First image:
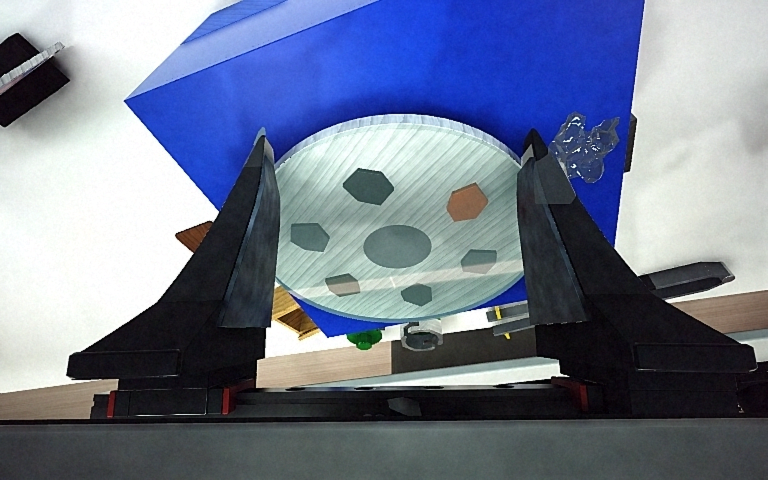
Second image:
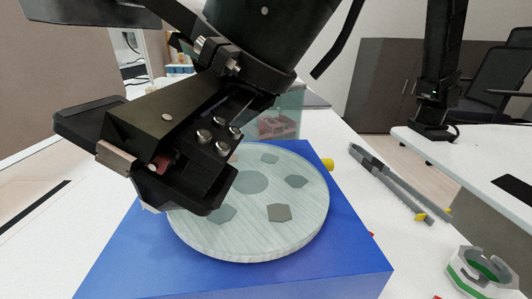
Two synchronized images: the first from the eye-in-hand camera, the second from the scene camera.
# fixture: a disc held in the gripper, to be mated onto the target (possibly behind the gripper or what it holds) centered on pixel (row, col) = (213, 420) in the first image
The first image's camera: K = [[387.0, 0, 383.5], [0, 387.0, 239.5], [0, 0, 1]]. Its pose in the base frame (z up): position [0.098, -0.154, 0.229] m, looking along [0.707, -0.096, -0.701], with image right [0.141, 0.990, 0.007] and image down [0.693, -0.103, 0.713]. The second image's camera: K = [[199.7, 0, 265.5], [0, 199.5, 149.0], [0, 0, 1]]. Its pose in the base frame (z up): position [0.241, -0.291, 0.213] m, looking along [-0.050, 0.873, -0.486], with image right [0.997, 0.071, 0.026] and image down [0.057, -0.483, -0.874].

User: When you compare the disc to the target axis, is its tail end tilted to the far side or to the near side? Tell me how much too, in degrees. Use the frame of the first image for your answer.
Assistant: Far side, 3°

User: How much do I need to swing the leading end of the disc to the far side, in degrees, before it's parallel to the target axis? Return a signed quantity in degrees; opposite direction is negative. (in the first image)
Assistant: 3

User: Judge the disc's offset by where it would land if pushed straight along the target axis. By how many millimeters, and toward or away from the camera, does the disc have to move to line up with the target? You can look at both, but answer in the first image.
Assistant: 8.2 mm toward the camera.

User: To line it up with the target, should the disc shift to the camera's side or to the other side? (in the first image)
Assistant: the camera's side

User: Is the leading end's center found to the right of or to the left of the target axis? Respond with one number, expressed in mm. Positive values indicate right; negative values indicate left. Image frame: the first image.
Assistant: -11.0

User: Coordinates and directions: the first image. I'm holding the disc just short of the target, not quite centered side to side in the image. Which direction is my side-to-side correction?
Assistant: Rightward.
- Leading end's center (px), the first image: (397, 237)
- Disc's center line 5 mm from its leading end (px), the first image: (397, 246)
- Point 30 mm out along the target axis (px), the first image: (425, 264)
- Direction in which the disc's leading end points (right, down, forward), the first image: [0.00, -0.76, 0.66]
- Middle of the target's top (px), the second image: (242, 183)
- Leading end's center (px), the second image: (249, 187)
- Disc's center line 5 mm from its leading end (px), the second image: (249, 182)
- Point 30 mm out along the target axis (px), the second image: (241, 154)
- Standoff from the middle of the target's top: 6.1 mm
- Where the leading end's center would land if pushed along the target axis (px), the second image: (249, 193)
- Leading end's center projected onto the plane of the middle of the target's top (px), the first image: (396, 228)
